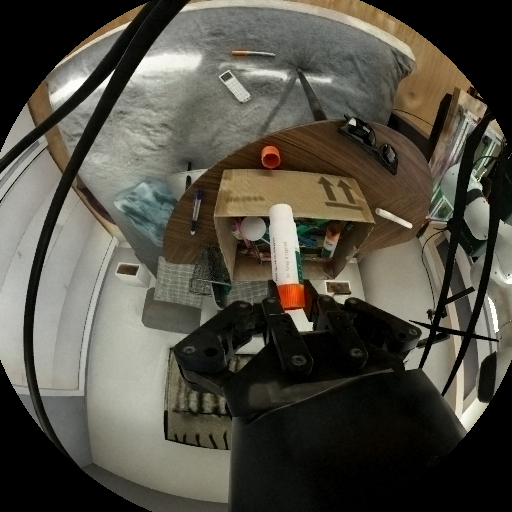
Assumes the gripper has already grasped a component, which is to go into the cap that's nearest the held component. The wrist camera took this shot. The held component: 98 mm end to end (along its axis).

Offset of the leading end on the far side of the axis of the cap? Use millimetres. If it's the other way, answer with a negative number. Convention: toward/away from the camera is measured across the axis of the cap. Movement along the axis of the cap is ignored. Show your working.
Leading end at (280, 210), cap at (271, 160)
Gap along the axis ≈ 103.8 mm
Pushed straight in, it lands at (273, 159)
Its miss has a component of 1.2 px to the near side
Scale that way ≈ 0.58 px/mm
Offset = 1.2 / 0.58 = 2.1 mm
Final answer: -2.1
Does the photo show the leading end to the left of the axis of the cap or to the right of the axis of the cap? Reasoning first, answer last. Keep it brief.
Leading end at (280, 210), cap at (271, 160)
Gap along the axis ≈ 103.8 mm
Pushed straight in, it lands at (273, 159)
Its miss has a component of 2.5 px right
Scale that way ≈ 0.71 px/mm
Offset = 2.5 / 0.71 = 3.5 mm
Final answer: right
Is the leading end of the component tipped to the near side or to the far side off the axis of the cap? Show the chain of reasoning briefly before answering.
Leading end at (280, 210)
50 mm back along its center line: (285, 255)
If it were straight, that would be at (284, 251)
The difference has a component of 4.3 px to the far side
At about 0.57 px/mm, that's 4.3 / 0.57 = 7.5 mm
Its rear end leans asin(7.5 / 50) = 9° that way, so its leading end points to the near side
Final answer: near side
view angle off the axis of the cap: 31°
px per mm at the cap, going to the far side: 0.6
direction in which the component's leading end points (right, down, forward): [-0.04, -0.92, 0.38]
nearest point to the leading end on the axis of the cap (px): (277, 212)
